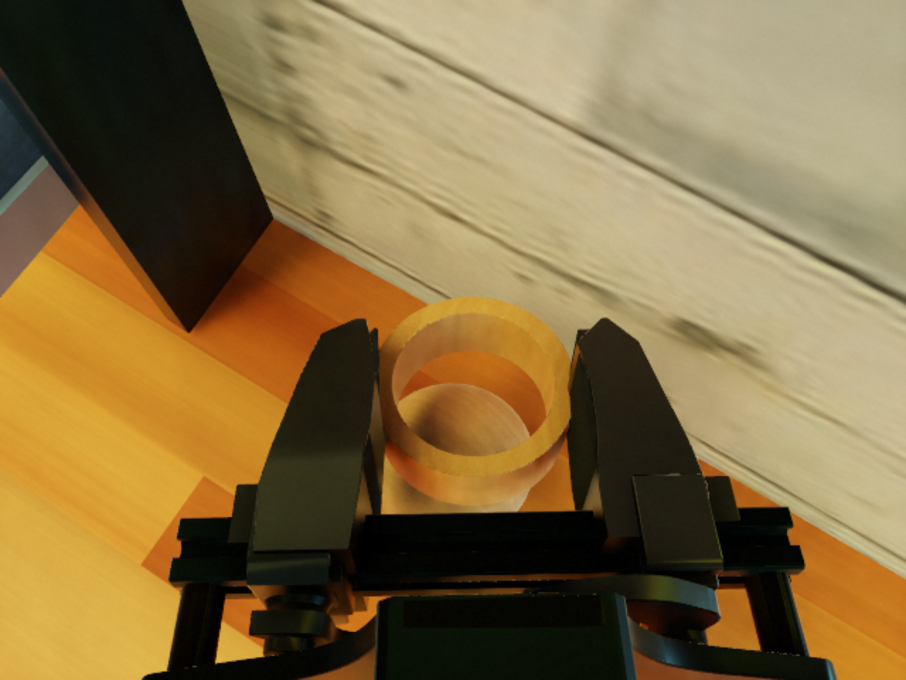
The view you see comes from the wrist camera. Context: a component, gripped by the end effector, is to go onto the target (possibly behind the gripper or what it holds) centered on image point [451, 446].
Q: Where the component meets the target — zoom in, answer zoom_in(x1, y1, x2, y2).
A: zoom_in(310, 300, 640, 630)
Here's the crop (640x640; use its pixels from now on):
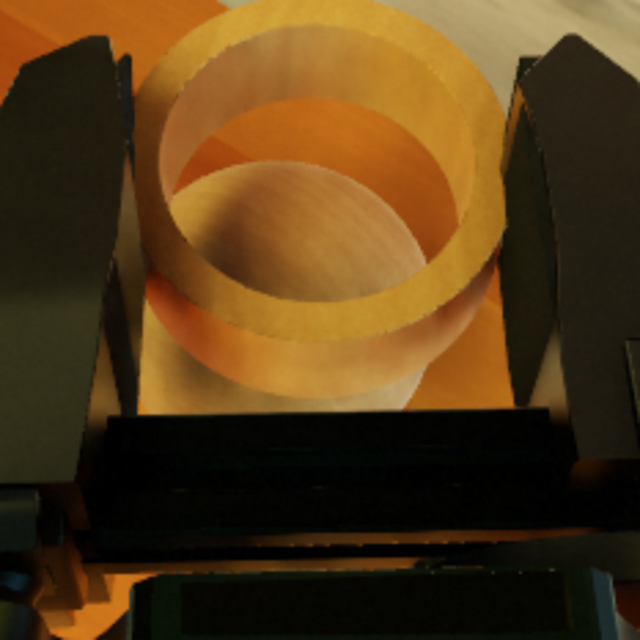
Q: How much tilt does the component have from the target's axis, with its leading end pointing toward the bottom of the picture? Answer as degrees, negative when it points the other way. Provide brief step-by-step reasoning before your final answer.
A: Leading end at (313,222)
10 mm back along its center line: (315,180)
If it were straight, that would be at (317,201)
The difference has a component of 21.4 px toward the top of the picture
At about 9.24 px/mm, that's 21.4 / 9.24 = 2.3 mm
Its upper end leans asin(2.3 / 10) = 13° that way, so its leading end points toward the bottom of the picture
Answer: 13
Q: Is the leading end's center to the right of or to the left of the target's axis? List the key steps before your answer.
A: Leading end at (313,222), target at (274,282)
Gap along the axis ≈ 16.1 mm
Pushed straight on, it lands at (308,252)
Its miss has a component of 33.7 px right
Scale that way ≈ 8.27 px/mm
Offset = 33.7 / 8.27 = 4.1 mm
Answer: Right
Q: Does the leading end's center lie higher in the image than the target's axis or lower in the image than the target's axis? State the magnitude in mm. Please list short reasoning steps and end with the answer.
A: Leading end at (313,222), target at (274,282)
Gap along the axis ≈ 16.1 mm
Pushed straight on, it lands at (308,252)
Its miss has a component of 30.5 px toward the top of the picture
Scale that way ≈ 8.18 px/mm
Offset = 30.5 / 8.18 = 3.7 mm
Answer: Higher, 3.7 mm
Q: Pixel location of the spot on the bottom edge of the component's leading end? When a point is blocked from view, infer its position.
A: (316,399)
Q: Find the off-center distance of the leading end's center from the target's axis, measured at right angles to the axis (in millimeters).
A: 5.5 mm
